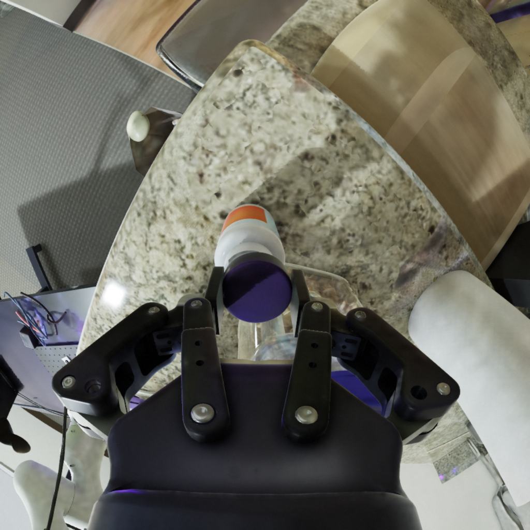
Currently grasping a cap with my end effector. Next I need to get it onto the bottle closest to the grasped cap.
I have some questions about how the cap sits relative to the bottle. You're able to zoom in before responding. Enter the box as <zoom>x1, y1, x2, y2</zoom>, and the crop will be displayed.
<zoom>190, 210, 310, 330</zoom>
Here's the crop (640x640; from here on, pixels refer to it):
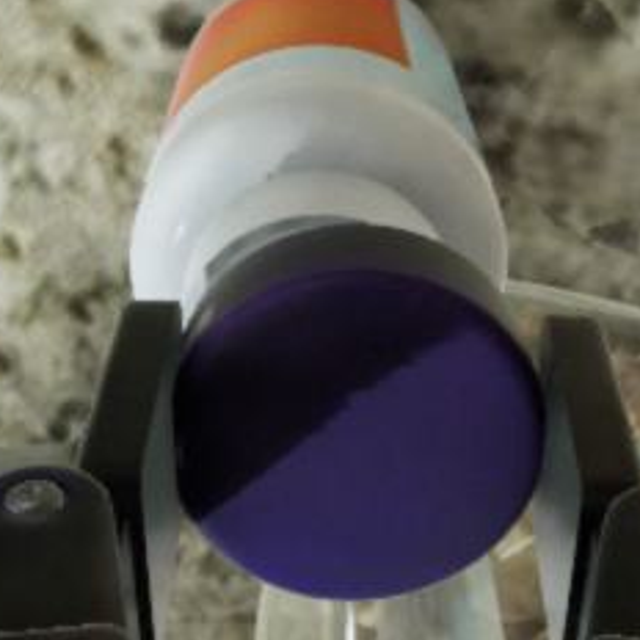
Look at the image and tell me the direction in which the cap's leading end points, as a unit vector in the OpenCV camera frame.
[-0.07, -0.42, 0.91]
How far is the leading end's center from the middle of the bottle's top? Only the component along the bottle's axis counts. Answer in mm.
9.3 mm
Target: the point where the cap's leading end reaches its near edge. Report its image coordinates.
(349, 221)
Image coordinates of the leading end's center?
(352, 386)
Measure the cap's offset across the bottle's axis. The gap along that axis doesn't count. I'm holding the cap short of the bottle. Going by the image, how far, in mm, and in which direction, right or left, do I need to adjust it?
3.7 mm, left
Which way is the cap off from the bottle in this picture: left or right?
right
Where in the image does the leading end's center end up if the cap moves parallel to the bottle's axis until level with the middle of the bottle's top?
(350, 349)
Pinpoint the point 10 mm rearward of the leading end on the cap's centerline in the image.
(356, 431)
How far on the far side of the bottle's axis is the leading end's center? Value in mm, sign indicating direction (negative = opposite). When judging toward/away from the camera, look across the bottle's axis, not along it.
0.1
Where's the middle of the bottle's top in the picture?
(319, 349)
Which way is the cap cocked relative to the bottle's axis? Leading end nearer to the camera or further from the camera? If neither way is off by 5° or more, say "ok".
ok
